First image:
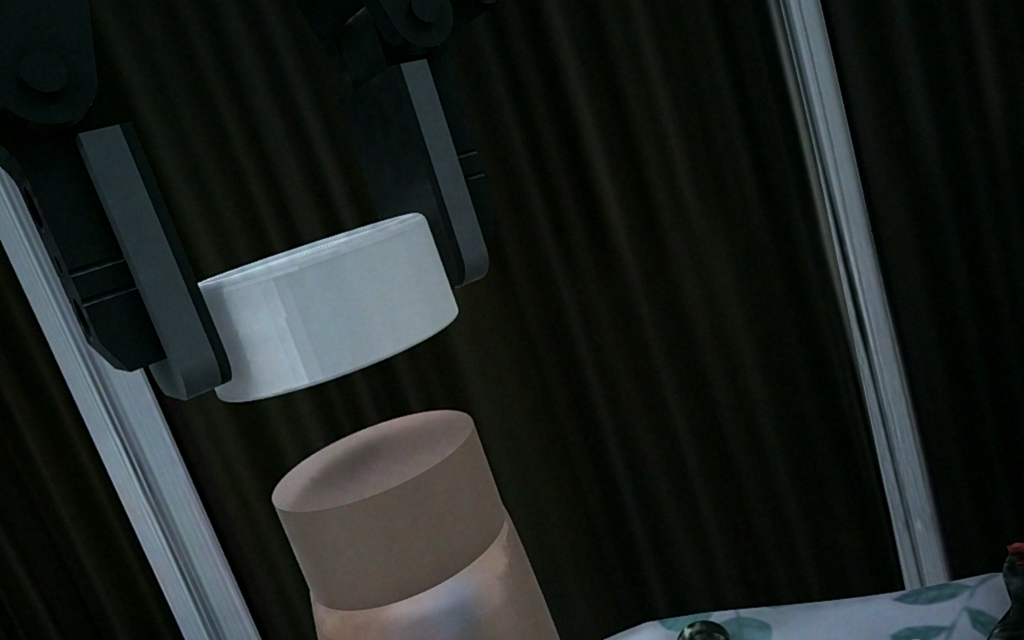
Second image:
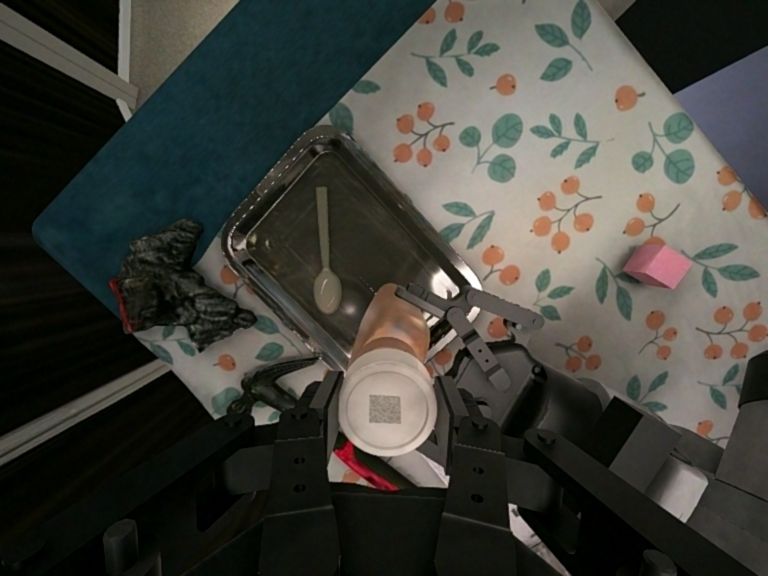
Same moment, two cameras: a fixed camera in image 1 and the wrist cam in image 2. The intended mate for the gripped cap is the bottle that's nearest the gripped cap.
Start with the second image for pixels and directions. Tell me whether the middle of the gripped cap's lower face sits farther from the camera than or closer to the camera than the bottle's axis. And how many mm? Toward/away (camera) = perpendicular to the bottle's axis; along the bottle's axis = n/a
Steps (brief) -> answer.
The second image: leading end at [387, 392], bottle at [387, 381]
The first image: leading end at [341, 351], bottle at [374, 455]
Let g be the gap along the axis, d the offset away from the second image's camera, and s the offset to the right in the second image
s ≈ 0.0 mm
In the second image it looks 4.7 mm out along the axis: 0.38 g + 0.92 d = 4.7
In the first image it looks 18.2 mm out along the axis: 0.95 g + 0.28 d - 0.12 s = 18.2
Solving: g = 20.1 mm, d = -3.2 mm
So: 3.2 mm closer

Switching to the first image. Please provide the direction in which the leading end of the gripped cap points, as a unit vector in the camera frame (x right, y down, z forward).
[0.30, 0.93, 0.20]

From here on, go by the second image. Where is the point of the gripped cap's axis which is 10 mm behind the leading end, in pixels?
[387, 402]

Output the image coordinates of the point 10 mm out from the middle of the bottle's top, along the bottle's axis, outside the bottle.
[387, 389]

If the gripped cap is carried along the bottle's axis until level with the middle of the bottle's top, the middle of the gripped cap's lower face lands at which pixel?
[387, 375]

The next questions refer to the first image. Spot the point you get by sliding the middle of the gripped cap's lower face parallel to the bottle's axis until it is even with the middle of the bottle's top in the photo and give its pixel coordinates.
[382, 457]

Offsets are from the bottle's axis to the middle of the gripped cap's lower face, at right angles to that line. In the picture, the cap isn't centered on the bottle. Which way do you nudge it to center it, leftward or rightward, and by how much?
Leftward, 1.2 mm

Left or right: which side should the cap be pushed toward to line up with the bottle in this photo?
left

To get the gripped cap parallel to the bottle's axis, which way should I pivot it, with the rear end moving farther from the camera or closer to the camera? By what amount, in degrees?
0 deg
